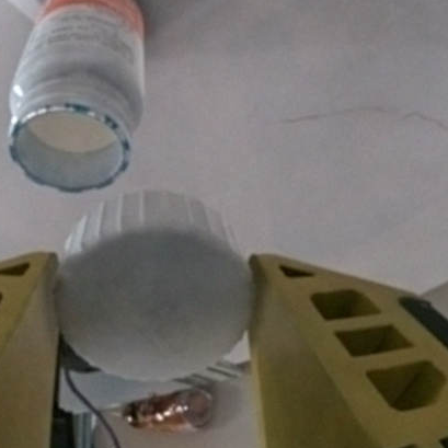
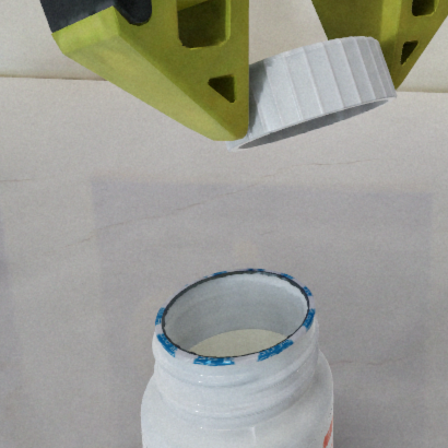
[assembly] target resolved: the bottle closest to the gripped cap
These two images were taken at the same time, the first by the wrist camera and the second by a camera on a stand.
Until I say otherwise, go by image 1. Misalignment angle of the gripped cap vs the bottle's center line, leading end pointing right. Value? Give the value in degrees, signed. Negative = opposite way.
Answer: 2.9
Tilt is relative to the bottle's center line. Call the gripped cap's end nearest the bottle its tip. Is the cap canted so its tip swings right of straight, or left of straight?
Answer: Right
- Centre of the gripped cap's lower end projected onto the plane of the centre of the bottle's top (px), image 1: (149, 153)
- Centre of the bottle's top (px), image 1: (69, 154)
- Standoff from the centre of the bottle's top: 39 mm
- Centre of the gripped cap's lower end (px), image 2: (314, 124)
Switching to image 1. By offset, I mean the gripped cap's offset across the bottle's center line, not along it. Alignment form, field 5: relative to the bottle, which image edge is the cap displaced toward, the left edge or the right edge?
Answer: Right edge
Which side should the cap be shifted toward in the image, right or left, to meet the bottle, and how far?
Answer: Left, 23 mm
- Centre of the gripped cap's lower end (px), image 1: (152, 273)
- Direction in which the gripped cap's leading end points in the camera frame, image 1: [-0.06, -0.31, 0.95]
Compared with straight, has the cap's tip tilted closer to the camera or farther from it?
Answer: Farther from the camera.
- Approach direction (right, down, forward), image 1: [-0.05, -0.71, 0.70]
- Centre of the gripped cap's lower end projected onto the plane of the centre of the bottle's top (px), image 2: (315, 270)
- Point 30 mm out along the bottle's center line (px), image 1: (56, 241)
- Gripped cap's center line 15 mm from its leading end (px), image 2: (296, 66)
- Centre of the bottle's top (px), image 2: (237, 308)
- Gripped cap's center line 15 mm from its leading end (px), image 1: (154, 313)
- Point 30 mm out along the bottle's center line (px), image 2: (232, 185)
